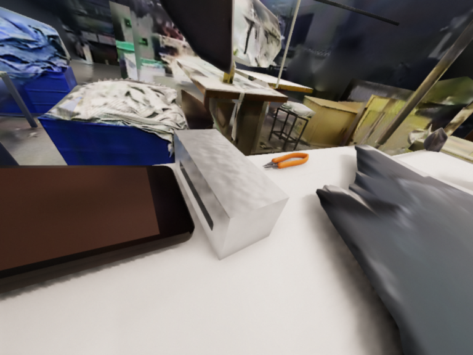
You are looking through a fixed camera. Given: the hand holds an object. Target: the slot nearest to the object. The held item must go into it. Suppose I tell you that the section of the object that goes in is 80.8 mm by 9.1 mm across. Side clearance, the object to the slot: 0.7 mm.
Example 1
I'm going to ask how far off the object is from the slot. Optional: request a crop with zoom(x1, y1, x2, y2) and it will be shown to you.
zoom(0, 65, 290, 355)
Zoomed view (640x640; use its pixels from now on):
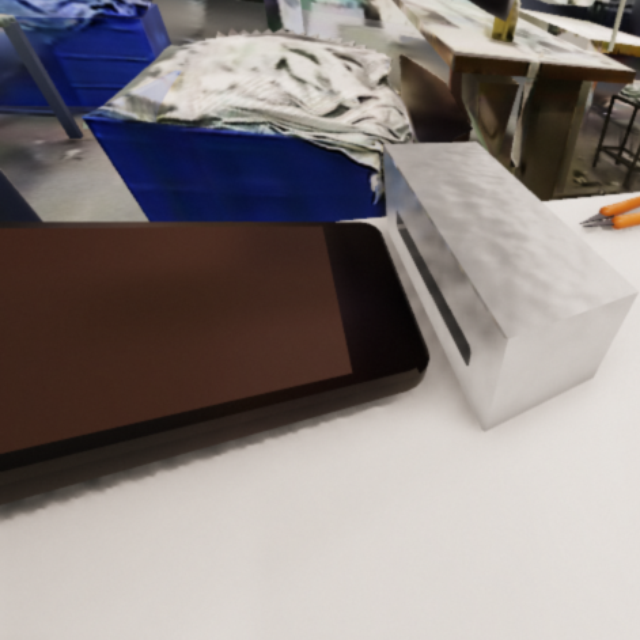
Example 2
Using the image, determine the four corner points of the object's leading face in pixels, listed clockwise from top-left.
x=379, y=224, x=433, y=358, x=428, y=377, x=377, y=241
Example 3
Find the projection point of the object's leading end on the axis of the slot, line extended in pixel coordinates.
x=399, y=280
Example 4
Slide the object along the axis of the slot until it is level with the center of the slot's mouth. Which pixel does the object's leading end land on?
x=425, y=282
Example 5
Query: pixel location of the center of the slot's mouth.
x=425, y=275
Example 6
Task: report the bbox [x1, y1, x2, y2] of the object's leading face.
[377, 224, 433, 377]
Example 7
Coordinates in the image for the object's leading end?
x=400, y=288
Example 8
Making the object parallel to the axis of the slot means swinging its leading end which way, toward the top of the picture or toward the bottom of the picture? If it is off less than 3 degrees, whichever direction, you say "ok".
up
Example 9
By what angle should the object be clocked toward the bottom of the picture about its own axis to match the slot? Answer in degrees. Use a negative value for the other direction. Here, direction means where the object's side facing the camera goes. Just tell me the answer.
0
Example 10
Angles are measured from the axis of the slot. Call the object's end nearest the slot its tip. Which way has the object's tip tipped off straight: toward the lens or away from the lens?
Away from the lens, by 5°.
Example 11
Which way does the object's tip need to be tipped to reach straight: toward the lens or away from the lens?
Toward the lens, by 5°.
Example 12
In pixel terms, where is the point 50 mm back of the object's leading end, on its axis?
x=225, y=306
